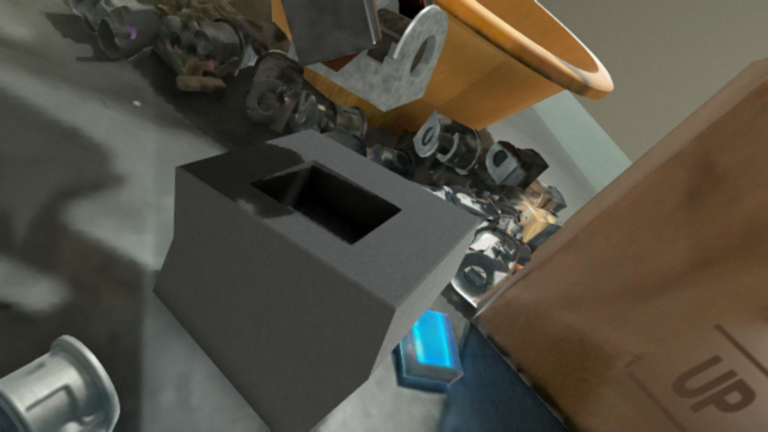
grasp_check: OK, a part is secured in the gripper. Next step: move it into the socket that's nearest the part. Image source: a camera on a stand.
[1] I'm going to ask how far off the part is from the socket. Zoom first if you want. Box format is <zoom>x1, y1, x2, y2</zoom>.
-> <zoom>180, 0, 550, 370</zoom>
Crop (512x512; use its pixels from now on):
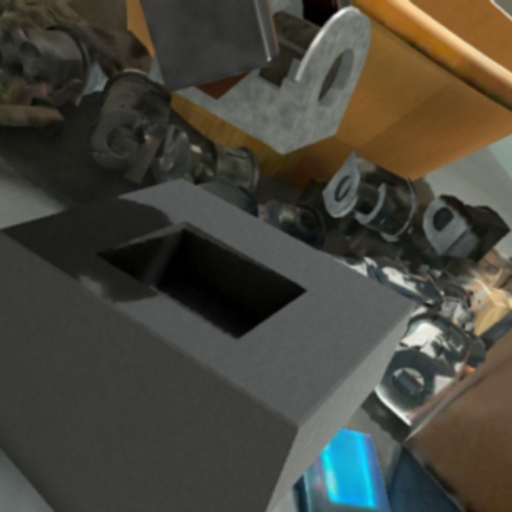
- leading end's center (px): (246, 107)
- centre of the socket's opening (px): (206, 272)
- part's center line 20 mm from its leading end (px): (274, 21)
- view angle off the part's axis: 72 degrees
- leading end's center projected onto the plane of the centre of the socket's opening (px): (214, 238)
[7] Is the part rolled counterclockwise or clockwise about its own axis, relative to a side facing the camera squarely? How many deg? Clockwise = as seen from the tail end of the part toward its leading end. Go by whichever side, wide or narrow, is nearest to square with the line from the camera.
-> clockwise, 27 degrees
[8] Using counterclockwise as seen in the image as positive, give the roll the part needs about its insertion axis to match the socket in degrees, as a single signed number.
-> -3
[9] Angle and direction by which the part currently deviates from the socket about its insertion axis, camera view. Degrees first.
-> 3° counterclockwise
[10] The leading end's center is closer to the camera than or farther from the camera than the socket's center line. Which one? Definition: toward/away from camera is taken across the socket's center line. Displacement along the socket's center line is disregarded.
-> farther
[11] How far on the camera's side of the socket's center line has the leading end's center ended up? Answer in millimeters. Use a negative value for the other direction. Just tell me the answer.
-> -19
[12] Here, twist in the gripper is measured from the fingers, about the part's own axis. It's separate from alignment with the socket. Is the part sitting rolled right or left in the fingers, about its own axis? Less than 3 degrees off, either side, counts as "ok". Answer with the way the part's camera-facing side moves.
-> ok
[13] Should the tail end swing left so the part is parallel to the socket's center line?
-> yes
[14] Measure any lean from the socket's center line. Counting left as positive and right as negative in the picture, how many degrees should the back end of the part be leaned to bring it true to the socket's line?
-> 4°
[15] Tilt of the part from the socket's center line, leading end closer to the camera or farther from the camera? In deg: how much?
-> farther, 3 degrees
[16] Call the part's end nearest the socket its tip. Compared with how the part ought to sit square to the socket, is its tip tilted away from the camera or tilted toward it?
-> Away from the camera
